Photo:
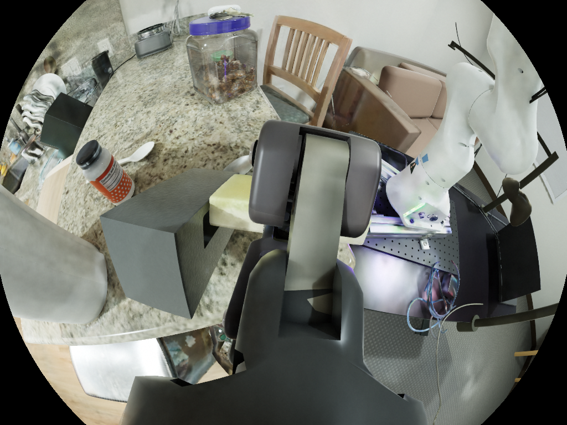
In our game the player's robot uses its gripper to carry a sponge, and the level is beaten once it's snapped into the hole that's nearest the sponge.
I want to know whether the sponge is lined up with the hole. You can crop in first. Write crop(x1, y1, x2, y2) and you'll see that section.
crop(160, 150, 300, 290)
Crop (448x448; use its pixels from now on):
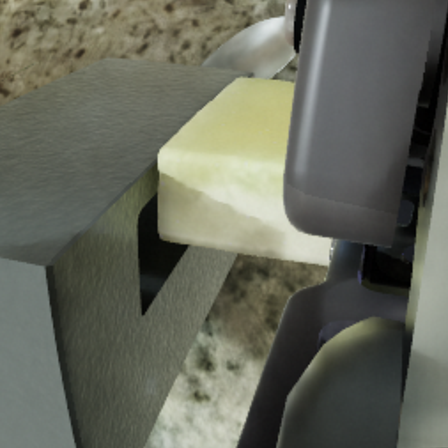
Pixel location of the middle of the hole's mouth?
(189, 202)
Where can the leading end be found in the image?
(198, 144)
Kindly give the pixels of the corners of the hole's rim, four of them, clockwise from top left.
(226, 118), (222, 196), (141, 318), (136, 213)
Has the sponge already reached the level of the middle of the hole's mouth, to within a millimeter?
Yes
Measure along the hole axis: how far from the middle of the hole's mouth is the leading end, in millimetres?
0.2 mm
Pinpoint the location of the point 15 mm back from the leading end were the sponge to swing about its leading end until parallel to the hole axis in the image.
(253, 151)
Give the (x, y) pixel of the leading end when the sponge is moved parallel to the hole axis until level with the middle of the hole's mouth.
(197, 144)
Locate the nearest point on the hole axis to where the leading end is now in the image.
(189, 202)
